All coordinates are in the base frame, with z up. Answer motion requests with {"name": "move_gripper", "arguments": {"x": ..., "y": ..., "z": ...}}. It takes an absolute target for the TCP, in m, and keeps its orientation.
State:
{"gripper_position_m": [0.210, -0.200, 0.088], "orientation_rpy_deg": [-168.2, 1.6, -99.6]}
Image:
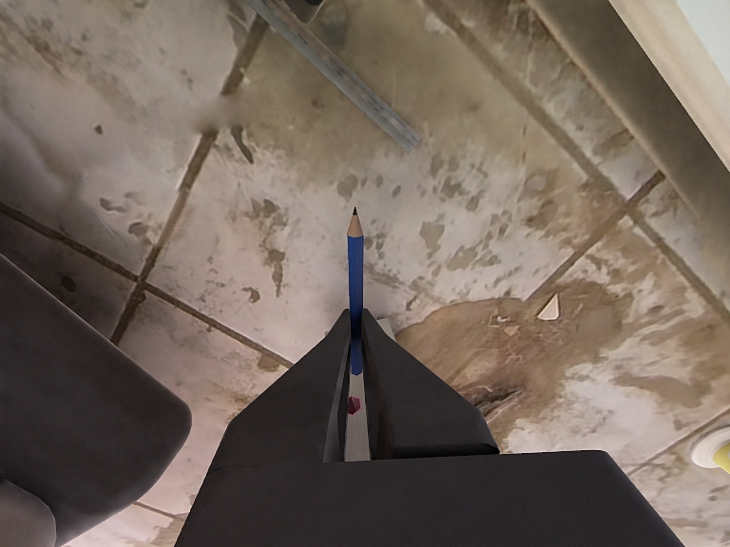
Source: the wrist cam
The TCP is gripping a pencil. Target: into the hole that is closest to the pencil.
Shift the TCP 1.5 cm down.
{"name": "move_gripper", "arguments": {"x": 0.210, "y": -0.200, "z": 0.073}}
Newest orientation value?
[-168.2, 1.6, -99.6]
